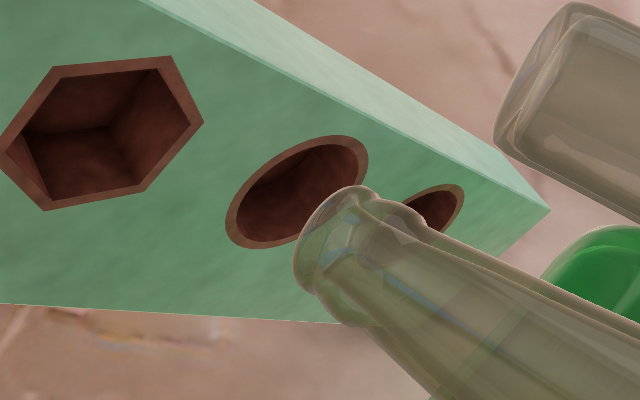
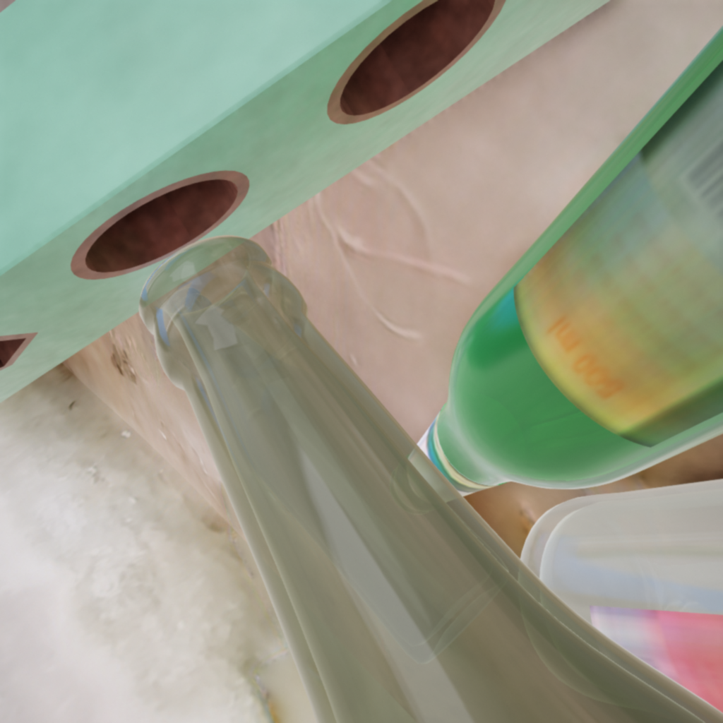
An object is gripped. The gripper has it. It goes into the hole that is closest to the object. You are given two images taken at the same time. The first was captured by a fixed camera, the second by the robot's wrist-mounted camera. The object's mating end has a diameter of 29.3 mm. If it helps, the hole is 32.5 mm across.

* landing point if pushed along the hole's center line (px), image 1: [302, 194]
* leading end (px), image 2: [201, 279]
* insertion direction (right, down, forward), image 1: [-0.49, -0.72, 0.49]
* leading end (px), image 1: [328, 233]
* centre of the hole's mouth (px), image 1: [299, 195]
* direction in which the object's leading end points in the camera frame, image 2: [-0.55, -0.79, 0.29]
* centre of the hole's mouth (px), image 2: [165, 228]
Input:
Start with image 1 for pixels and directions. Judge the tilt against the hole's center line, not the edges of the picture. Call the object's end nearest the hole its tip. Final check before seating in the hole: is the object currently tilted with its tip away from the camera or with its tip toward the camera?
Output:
It is tilted with its tip 1.5° away from the camera.
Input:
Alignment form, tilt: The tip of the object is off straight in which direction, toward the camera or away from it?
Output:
The tip is off straight by 1.5° away from the camera.
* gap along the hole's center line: 12.3 mm
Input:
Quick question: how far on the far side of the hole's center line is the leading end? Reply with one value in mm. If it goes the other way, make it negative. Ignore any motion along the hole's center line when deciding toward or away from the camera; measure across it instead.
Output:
0.6
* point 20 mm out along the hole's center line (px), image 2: [219, 315]
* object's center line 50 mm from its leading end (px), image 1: [519, 362]
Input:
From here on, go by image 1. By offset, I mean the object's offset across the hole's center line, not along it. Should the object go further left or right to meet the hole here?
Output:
left
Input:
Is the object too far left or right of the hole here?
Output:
right
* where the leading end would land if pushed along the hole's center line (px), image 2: [167, 225]
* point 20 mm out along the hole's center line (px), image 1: [342, 260]
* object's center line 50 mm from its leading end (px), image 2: [337, 496]
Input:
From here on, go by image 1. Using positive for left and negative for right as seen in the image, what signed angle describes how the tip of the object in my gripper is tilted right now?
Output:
19.5°
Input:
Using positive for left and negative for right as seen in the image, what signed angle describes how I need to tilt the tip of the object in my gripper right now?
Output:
-19.5°
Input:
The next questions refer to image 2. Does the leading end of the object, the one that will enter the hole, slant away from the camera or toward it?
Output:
away
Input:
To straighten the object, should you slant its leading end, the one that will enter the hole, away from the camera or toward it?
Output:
toward
